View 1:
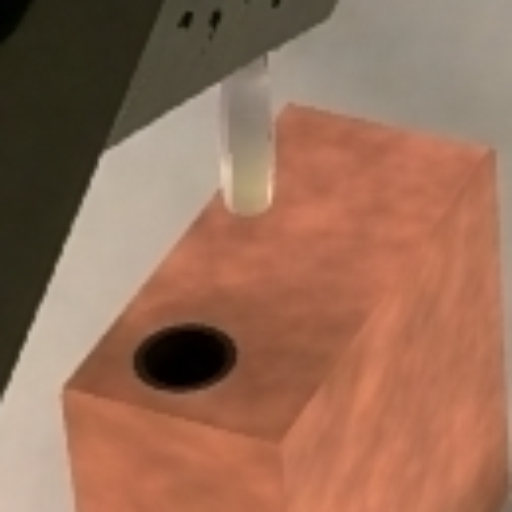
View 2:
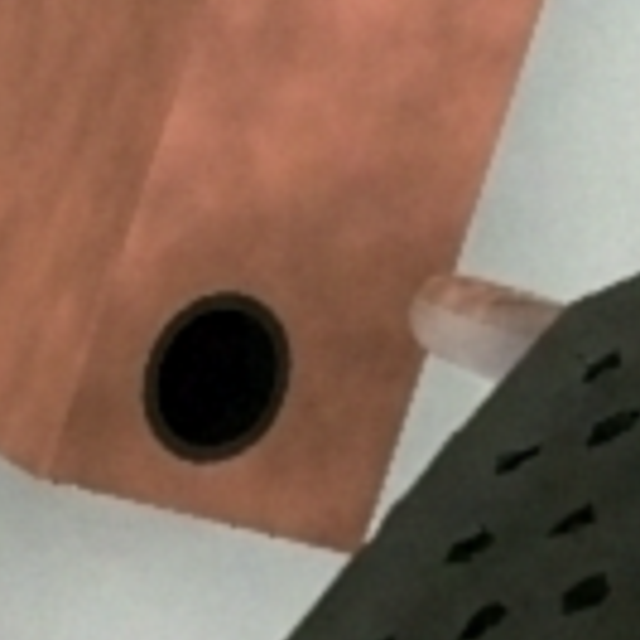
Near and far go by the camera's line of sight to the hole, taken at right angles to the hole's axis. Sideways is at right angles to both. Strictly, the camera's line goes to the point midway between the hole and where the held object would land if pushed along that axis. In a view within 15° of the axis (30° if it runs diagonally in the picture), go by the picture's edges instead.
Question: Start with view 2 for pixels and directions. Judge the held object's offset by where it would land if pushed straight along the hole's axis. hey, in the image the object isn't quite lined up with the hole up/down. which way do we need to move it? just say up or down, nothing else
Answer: down
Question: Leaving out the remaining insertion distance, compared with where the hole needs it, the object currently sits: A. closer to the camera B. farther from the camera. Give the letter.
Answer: B
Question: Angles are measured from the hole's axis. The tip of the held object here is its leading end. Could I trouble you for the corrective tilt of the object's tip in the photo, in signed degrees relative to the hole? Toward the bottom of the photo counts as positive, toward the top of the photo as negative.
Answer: -4.5°
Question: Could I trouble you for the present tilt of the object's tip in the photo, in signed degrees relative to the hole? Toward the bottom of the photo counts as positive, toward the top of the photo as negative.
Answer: +4.5°
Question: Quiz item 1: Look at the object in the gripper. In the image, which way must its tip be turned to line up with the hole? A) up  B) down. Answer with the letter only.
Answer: A
